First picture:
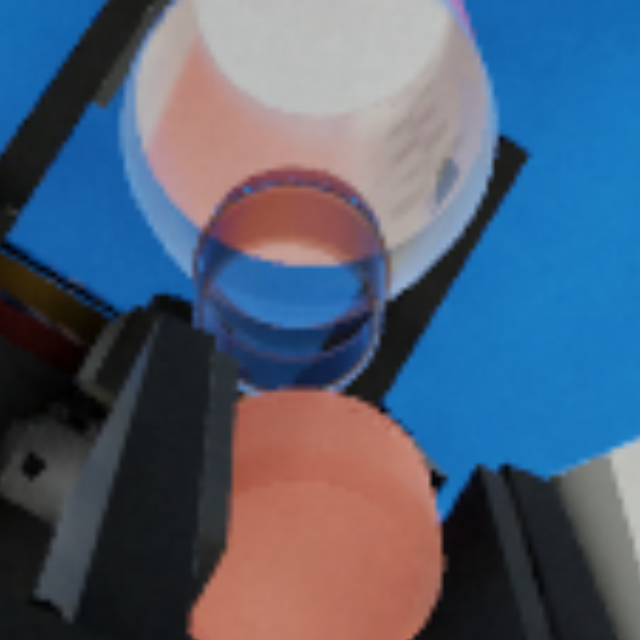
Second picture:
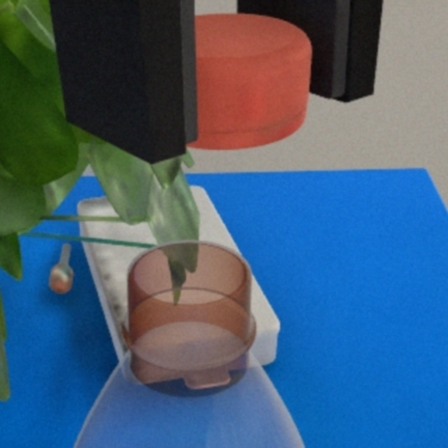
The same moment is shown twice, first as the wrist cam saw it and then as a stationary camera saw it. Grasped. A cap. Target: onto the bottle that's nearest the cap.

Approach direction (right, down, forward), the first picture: [0.08, -0.42, 0.90]
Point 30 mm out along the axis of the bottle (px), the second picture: (190, 135)
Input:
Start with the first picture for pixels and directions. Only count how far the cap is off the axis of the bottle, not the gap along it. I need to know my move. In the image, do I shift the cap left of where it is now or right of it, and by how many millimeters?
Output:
Left of it, 3.5 mm
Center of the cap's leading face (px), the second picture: (222, 117)
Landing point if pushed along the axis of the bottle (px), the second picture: (217, 270)
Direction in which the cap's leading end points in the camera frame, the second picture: [0.05, 0.82, 0.57]
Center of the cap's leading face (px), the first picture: (301, 498)
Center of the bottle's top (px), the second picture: (189, 272)
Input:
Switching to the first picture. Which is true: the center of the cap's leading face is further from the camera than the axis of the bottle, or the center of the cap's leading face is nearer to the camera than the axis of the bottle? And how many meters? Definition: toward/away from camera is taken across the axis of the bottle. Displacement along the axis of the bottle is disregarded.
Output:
0.0046 m further
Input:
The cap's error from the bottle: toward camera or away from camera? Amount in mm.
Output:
Away from camera, 4.6 mm.
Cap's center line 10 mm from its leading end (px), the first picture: (300, 551)
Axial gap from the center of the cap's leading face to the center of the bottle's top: 0.0331 m
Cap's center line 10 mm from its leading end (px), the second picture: (223, 63)
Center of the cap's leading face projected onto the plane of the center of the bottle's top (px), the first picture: (310, 352)
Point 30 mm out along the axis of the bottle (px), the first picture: (274, 446)
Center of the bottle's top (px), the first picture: (287, 320)
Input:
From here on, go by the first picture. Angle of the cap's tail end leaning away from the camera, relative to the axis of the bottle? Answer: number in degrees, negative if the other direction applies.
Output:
-2
